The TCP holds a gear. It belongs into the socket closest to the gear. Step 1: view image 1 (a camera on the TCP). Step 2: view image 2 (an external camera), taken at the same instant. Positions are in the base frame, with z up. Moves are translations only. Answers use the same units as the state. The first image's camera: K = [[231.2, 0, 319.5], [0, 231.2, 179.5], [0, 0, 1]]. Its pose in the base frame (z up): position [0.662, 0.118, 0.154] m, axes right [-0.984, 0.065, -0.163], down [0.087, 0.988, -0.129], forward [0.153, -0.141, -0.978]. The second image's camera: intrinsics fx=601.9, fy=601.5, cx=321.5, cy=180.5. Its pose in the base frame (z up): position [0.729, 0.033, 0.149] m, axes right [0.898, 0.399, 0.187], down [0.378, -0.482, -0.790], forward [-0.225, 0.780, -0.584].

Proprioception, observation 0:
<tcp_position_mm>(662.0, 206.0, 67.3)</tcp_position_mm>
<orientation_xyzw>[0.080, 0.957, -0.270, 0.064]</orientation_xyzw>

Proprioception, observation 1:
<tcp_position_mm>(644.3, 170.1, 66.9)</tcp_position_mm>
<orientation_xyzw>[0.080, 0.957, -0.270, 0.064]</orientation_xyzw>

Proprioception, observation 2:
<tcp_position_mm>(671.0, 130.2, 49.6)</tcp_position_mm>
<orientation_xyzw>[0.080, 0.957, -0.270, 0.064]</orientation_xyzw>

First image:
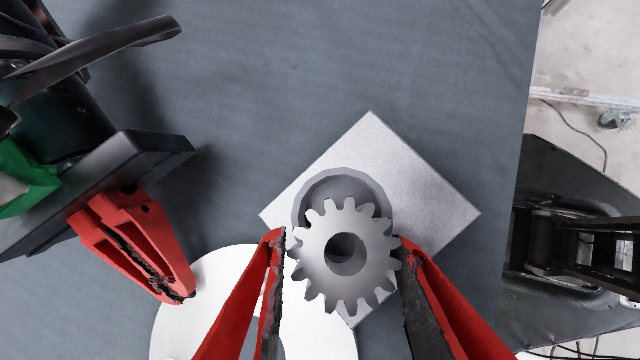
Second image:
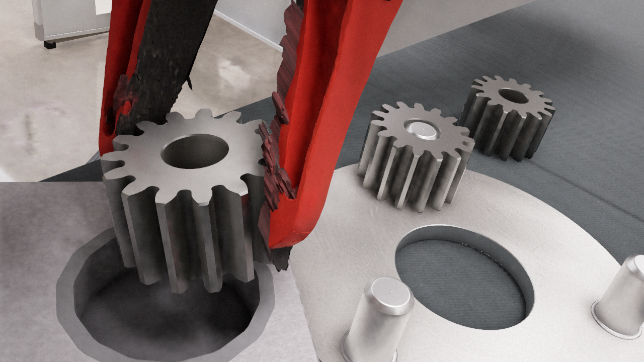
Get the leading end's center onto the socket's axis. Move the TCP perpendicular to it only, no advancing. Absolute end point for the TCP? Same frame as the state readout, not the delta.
(670.0, 116.8, 49.6)
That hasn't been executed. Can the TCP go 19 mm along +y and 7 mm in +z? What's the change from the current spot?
(0.0, 19.0, 7.0)
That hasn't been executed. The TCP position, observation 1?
(644.3, 170.1, 66.9)
